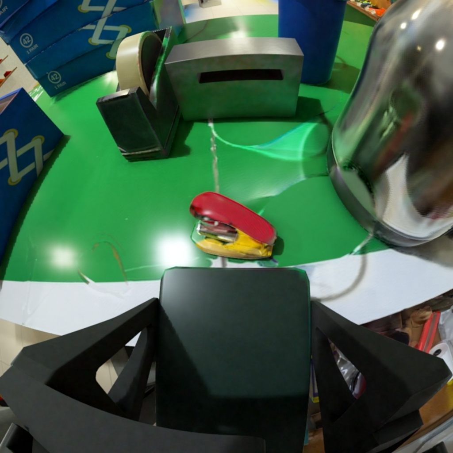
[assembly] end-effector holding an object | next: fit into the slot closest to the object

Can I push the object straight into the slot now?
No. Swing the object's rear end 3° further from the camera, pivoting on its leading end. Roll it 3° anticlockwise, as seen from its rear end. Move the object 0.29 cm to the right. Then guide it straight in.

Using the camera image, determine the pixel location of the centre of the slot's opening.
(240, 74)

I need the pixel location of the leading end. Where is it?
(234, 268)

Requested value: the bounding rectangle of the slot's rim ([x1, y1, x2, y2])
[195, 69, 284, 83]

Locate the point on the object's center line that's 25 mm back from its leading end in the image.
(234, 315)

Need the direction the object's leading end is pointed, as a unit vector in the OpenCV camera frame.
[0.03, -0.92, 0.39]

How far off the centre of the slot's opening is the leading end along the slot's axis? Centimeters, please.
17.75 cm

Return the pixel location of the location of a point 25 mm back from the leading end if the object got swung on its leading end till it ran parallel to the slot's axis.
(233, 315)

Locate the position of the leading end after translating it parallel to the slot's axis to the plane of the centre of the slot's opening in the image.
(237, 75)
